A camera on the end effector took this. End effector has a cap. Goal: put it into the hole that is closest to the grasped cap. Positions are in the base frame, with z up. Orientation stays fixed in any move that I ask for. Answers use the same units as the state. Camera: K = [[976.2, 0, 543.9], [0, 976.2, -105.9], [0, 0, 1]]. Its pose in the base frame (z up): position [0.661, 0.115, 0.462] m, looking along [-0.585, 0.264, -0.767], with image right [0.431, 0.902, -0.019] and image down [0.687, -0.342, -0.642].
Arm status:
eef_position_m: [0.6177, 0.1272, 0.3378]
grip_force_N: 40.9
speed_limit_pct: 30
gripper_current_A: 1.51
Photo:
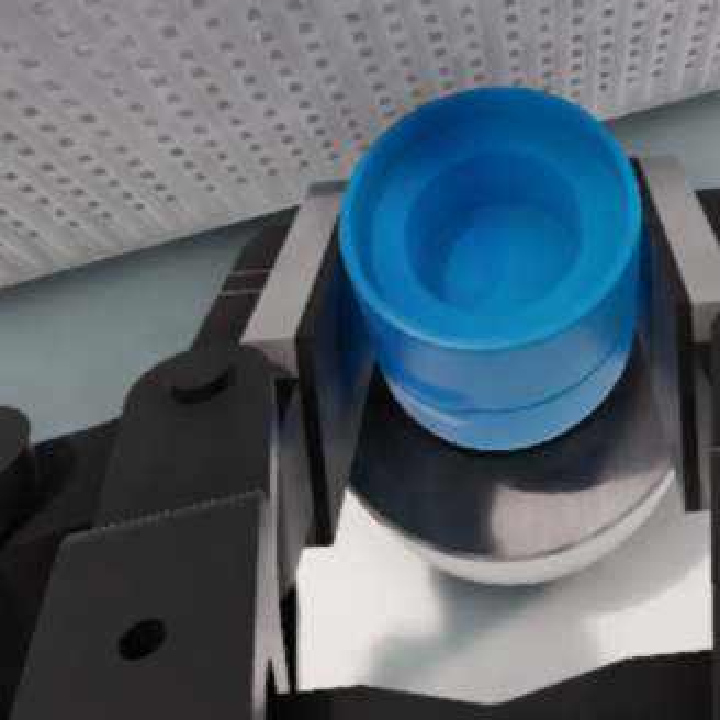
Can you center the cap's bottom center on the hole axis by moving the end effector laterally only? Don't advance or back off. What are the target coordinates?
[0.6143, 0.1279, 0.3378]
